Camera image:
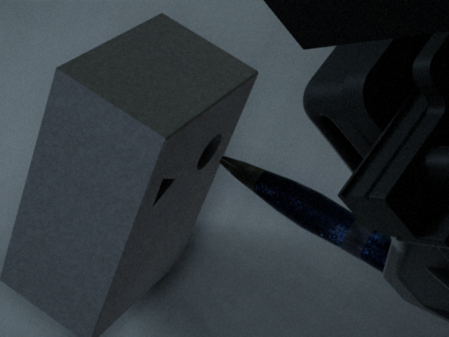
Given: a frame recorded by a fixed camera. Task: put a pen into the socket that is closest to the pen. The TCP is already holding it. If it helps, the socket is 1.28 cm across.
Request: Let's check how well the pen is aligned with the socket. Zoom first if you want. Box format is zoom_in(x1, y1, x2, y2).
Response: zoom_in(160, 80, 310, 230)
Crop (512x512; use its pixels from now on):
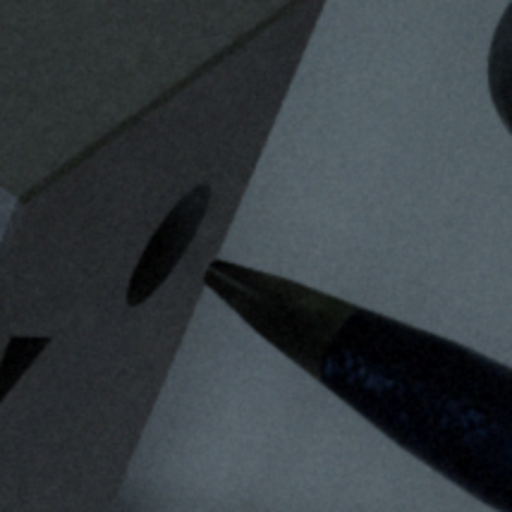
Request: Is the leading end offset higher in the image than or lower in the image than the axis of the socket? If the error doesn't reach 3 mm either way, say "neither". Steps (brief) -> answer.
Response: Leading end at [211, 271], socket at [168, 244]
Gap along the axis ≈ 4.5 mm
Pushed straight in, it lands at [170, 244]
Its miss has a component of 1.2 px up in the image
Scale that way ≈ 11.3 px/mm
Offset = 1.2 / 11.3 = 0.1 mm
=> neither
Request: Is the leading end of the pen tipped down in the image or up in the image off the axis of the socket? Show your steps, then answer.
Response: Leading end at [211, 271]
20 mm back along its center line: [400, 378]
If it were straight, that would be at [400, 391]
The difference has a component of 11.1 px up in the image
At about 11.57 px/mm, that's 11.1 / 11.57 = 1.0 mm
Its rear end leans asin(1.0 / 20) = 3° that way, so its leading end points down in the image
=> Down
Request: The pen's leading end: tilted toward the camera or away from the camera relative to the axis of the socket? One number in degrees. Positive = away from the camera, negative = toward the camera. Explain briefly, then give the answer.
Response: If it were straight, the pen would be seen about 77° from end-on
It's seen about 69° from end-on
Its rear end leans 77 - 69 = 8° toward the camera, so its leading end points away from the camera
=> 8
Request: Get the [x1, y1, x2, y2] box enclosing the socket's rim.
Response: [126, 182, 210, 306]
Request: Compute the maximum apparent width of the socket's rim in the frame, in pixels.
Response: 145 px
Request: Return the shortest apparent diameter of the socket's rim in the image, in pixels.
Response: 36 px
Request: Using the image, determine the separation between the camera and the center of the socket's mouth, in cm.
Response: 28.1 cm
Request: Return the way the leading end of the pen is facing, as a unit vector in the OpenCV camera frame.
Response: [-0.81, -0.47, 0.35]
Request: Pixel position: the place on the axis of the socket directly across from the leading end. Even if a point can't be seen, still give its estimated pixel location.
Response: [210, 271]
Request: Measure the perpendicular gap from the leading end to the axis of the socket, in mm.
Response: 0.3 mm
